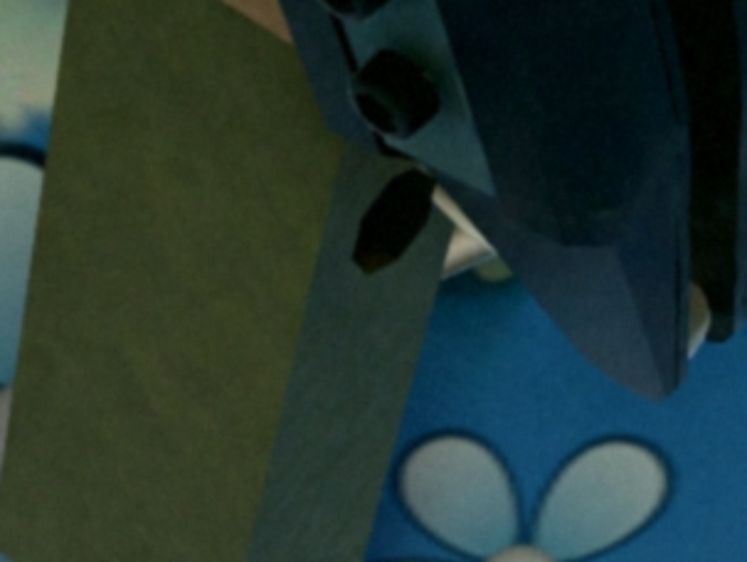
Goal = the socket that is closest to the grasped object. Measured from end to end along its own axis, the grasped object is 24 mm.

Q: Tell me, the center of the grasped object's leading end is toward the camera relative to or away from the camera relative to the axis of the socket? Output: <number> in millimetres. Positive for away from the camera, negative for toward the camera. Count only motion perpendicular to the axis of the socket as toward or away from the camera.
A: -1.1
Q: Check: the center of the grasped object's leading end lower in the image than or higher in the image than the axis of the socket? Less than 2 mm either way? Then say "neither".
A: Higher
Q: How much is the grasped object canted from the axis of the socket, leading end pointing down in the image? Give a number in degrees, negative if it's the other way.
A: 0
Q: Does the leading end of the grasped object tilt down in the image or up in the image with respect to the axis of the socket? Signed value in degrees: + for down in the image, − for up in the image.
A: 0
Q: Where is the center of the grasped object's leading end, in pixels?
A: [446, 185]
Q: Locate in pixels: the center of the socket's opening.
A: [395, 219]
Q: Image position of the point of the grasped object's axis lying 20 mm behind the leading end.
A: [653, 316]
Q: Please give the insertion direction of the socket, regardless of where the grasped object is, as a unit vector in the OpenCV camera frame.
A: [-0.72, -0.55, 0.43]
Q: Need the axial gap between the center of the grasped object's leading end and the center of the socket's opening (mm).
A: 2.6 mm
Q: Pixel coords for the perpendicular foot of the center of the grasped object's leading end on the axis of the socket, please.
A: [420, 236]
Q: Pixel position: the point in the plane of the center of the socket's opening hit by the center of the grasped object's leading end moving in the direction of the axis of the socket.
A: [420, 168]
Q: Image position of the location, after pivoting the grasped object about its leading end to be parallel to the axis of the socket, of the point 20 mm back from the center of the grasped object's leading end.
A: [650, 317]
